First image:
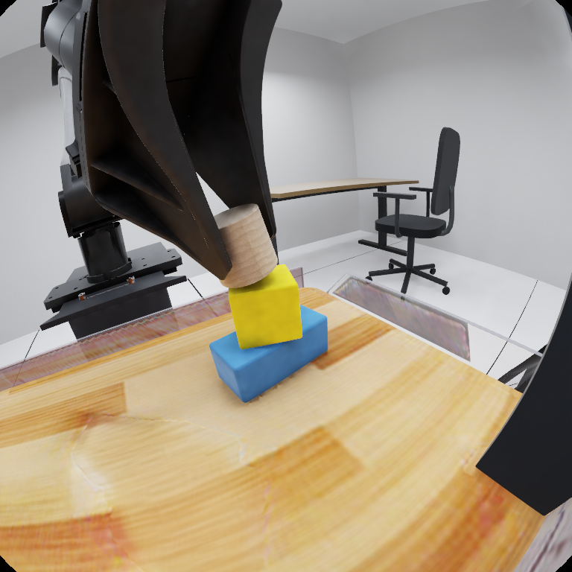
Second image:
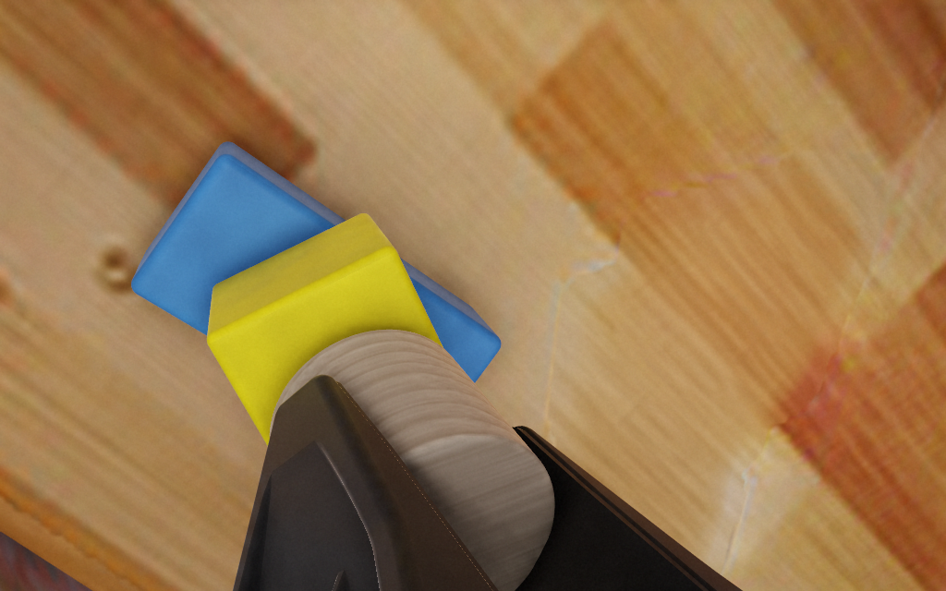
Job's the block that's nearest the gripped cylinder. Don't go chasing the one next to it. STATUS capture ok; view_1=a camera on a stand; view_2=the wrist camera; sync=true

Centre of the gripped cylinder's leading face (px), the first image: (248, 270)
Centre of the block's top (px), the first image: (259, 277)
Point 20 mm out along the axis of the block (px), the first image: (254, 239)
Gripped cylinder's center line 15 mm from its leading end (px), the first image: (237, 243)
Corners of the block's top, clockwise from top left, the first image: (227, 272), (285, 262), (298, 283), (227, 296)
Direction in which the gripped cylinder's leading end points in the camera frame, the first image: [0.30, 0.80, 0.51]
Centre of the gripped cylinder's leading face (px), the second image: (371, 421)
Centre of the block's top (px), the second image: (348, 383)
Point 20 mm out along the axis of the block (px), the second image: (366, 436)
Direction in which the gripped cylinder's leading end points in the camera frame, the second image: [-0.41, -0.40, 0.82]
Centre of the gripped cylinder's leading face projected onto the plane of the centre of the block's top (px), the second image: (366, 407)
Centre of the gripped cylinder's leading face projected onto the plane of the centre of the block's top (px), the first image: (250, 279)

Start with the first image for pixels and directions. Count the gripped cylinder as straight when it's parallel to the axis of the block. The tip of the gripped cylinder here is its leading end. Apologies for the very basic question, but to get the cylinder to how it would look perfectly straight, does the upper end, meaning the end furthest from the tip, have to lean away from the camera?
Yes

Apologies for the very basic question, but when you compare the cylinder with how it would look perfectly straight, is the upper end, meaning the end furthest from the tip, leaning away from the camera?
No

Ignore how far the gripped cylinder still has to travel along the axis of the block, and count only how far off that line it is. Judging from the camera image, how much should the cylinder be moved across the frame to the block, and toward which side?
5 mm toward the right

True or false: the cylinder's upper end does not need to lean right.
false

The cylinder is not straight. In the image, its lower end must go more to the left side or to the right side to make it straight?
left

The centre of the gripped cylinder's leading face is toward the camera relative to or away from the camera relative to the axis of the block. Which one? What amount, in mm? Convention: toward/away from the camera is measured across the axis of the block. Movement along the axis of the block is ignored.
1 mm toward

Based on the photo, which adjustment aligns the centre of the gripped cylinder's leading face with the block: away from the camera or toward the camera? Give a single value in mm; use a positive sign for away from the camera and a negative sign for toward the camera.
1
